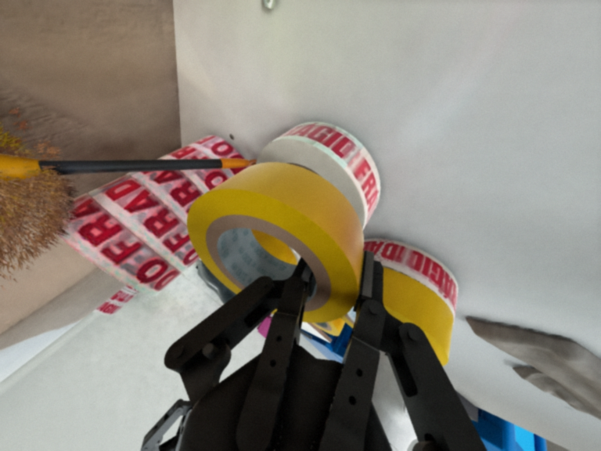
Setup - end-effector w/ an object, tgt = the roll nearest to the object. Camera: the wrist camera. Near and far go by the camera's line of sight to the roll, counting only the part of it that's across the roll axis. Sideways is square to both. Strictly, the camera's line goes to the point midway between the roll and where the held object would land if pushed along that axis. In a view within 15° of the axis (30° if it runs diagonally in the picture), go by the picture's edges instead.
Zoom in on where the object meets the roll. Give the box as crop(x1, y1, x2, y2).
crop(160, 10, 520, 370)
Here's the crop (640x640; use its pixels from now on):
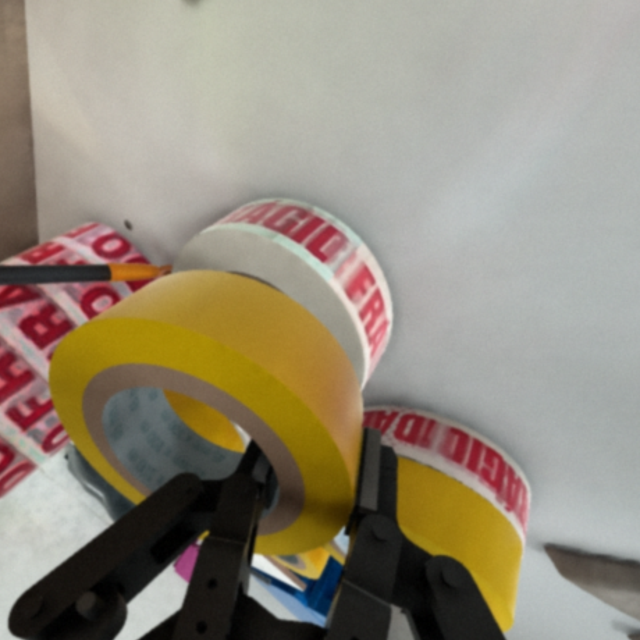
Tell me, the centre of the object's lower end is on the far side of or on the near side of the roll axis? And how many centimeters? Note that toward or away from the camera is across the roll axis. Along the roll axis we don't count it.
near side, 1.8 cm
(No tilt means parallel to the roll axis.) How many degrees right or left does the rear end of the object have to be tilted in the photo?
6.1° left.
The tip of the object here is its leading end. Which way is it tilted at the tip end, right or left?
left
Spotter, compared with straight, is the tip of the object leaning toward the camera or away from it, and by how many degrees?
Away from the camera, 16.9°
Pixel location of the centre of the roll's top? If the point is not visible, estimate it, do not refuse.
[254, 343]
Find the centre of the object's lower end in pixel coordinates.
[227, 399]
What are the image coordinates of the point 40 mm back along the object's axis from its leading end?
[188, 460]
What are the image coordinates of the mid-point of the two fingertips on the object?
[323, 442]
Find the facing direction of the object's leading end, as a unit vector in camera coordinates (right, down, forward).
[0.35, -0.59, 0.73]
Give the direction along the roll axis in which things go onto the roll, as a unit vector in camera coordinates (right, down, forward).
[0.56, -0.65, 0.52]
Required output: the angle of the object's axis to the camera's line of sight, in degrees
47.5°
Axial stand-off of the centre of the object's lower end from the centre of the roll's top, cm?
5.0 cm
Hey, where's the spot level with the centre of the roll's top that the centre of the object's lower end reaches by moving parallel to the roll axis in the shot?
[279, 340]
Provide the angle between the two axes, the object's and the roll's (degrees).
17.9°
